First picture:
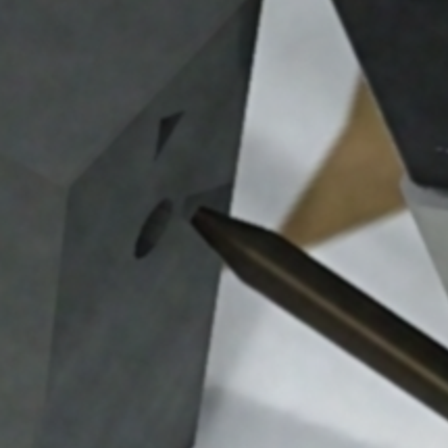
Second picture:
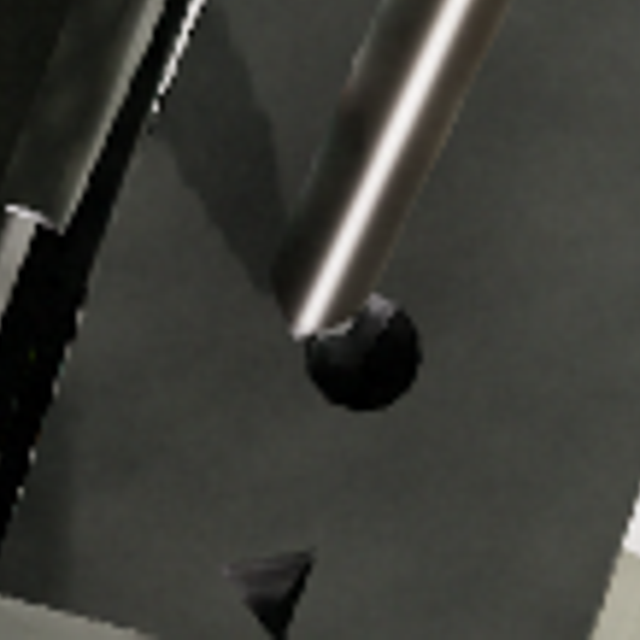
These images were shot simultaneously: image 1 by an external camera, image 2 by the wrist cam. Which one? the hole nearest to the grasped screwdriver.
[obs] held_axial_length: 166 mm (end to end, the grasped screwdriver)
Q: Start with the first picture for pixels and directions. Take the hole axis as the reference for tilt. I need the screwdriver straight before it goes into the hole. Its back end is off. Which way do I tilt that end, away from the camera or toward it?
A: Toward the camera.

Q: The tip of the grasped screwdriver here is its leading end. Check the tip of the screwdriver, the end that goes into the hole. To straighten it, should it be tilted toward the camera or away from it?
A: Away from it

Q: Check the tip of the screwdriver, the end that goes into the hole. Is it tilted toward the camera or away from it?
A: Toward the camera

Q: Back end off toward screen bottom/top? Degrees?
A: Toward screen bottom, 5°

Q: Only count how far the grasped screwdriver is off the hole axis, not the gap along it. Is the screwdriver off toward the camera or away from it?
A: away

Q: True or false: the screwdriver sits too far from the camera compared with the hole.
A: True

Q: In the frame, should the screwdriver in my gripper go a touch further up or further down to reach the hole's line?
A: down
